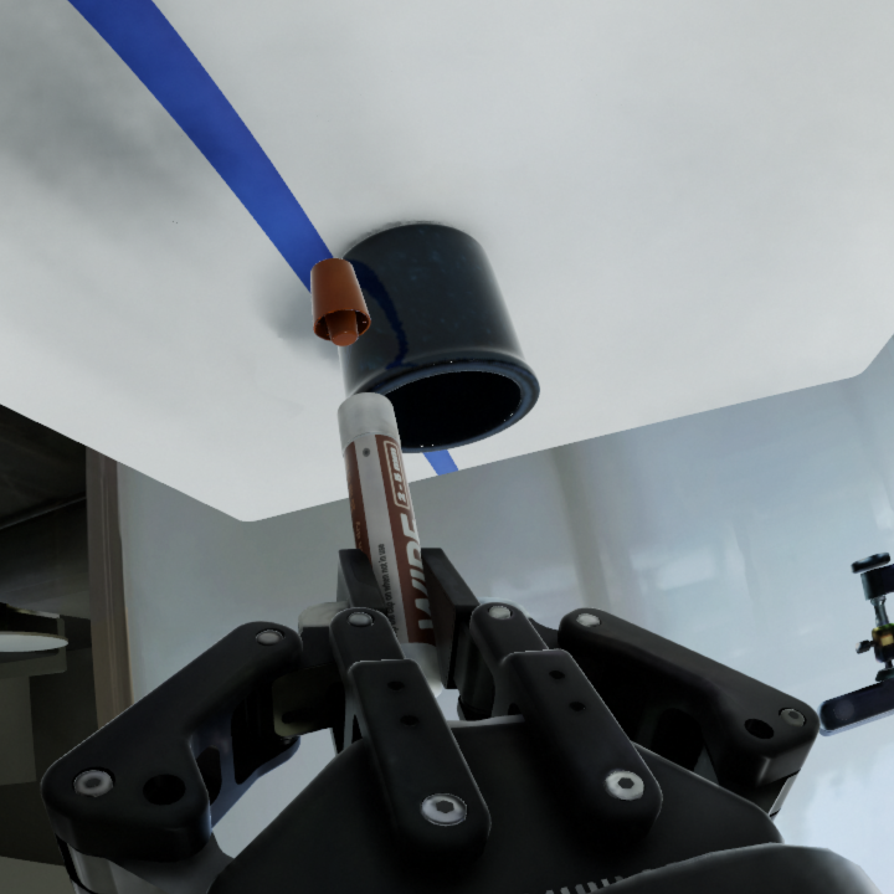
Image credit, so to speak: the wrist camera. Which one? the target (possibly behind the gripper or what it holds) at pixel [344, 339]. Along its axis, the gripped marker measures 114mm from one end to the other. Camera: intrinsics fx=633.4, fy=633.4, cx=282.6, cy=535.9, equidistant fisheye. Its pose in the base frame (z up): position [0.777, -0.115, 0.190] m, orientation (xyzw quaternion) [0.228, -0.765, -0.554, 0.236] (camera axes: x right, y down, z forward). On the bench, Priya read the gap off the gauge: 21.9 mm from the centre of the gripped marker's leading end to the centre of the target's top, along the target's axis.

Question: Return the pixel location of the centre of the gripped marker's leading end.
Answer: [364, 411]

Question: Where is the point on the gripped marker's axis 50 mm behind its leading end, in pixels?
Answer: [387, 548]

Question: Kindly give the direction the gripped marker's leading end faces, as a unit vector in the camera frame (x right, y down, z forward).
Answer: [-0.05, -0.85, 0.53]

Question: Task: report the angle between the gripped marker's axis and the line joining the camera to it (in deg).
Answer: 48 degrees

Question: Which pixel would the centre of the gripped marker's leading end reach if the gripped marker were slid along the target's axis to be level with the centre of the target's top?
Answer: [354, 353]

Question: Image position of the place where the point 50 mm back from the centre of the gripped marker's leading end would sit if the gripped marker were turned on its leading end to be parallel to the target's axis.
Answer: [390, 566]

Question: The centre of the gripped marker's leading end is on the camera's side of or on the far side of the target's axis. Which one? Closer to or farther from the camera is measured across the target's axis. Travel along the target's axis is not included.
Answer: far side

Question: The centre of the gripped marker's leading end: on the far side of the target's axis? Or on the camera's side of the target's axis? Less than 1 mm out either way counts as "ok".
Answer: far side

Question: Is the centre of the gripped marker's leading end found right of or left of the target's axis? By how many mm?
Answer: right, 2.1 mm

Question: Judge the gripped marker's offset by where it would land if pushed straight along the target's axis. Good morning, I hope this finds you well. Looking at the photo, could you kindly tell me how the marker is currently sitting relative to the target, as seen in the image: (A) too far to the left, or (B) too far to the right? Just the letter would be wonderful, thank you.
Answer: B

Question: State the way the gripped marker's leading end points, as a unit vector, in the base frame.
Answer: [-0.21, 0.18, -0.96]

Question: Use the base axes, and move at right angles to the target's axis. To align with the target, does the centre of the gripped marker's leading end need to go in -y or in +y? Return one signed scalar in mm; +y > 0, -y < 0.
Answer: -4.5

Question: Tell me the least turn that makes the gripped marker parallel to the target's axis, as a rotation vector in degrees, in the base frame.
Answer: [-11, -12, 0]

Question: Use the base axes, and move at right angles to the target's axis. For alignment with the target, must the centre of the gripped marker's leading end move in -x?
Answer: no

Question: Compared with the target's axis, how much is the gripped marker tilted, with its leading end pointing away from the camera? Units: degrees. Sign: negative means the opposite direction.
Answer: 16

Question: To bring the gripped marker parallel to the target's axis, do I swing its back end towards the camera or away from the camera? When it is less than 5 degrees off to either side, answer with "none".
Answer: away

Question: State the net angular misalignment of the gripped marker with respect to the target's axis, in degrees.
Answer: 16 degrees
